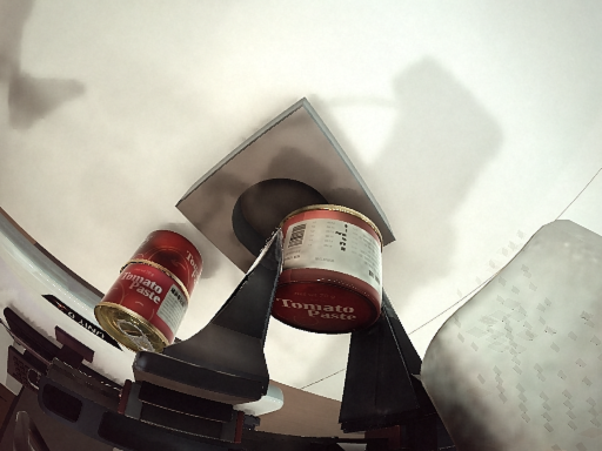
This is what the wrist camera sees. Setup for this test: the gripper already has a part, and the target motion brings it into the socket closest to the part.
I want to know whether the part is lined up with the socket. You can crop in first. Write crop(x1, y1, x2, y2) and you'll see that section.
crop(160, 60, 510, 410)
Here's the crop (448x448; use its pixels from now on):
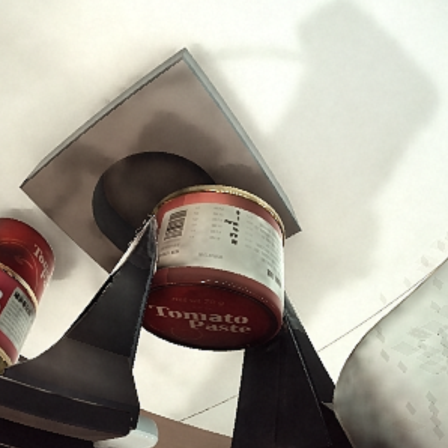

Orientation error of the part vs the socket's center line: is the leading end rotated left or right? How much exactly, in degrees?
8° right

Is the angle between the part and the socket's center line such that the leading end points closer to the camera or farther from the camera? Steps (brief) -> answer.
If it were straight, the part would be seen about 37° from end-on
It's seen about 50° from end-on
Its back end leans 50 - 37 = 13° farther from the camera, so its leading end points closer to the camera
=> Closer

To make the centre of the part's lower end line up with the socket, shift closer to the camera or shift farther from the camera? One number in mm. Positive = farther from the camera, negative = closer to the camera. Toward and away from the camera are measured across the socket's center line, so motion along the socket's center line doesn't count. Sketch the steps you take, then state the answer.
Leading end at (216, 235), socket at (156, 212)
Gap along the axis ≈ 9.8 mm
Pushed straight in, it lands at (215, 221)
Its miss has a component of 6.6 px farther from the camera
Scale that way ≈ 1.98 px/mm
Offset = 6.6 / 1.98 = 3.3 mm
=> -3.3

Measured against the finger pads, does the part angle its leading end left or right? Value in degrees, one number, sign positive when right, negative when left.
+3

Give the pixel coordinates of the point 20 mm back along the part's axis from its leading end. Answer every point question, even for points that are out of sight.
(210, 277)

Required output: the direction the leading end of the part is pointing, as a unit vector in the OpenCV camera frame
[0.17, -0.71, 0.68]

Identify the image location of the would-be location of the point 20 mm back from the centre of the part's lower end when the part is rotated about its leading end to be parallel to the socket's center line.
(218, 269)
